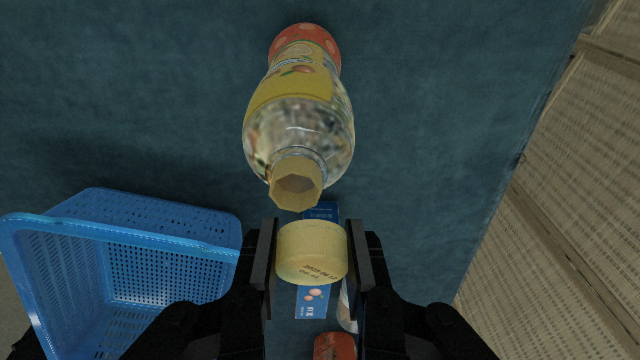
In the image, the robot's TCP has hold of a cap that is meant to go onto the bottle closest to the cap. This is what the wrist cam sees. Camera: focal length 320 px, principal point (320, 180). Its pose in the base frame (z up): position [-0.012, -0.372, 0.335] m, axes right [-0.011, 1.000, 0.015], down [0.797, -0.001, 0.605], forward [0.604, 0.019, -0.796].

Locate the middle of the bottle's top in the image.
(295, 192)
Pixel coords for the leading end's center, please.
(311, 236)
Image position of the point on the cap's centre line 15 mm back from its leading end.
(311, 269)
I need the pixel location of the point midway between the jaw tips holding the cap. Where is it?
(311, 242)
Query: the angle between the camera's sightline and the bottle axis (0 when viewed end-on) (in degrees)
40°
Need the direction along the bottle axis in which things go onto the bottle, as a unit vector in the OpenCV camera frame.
[-0.02, -0.60, 0.80]
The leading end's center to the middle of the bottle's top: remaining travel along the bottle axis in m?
0.0191 m
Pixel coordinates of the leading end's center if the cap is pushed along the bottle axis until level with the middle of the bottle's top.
(312, 207)
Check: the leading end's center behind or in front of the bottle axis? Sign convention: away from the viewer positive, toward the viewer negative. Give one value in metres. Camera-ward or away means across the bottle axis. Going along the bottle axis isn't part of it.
0.0091
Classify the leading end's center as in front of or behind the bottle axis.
Behind
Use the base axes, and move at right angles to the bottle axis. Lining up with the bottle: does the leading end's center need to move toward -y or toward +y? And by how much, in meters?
-y, 0.0079 m
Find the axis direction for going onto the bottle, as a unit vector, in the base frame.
[0.00, 0.00, -1.00]
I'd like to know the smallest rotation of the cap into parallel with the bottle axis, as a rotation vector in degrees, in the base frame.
[0, -15, 0]
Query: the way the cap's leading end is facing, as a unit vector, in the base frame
[-0.25, 0.00, -0.97]
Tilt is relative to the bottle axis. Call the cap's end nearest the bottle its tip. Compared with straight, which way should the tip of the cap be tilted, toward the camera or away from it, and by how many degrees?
Away from the camera, 15°
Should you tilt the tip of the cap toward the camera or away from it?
away
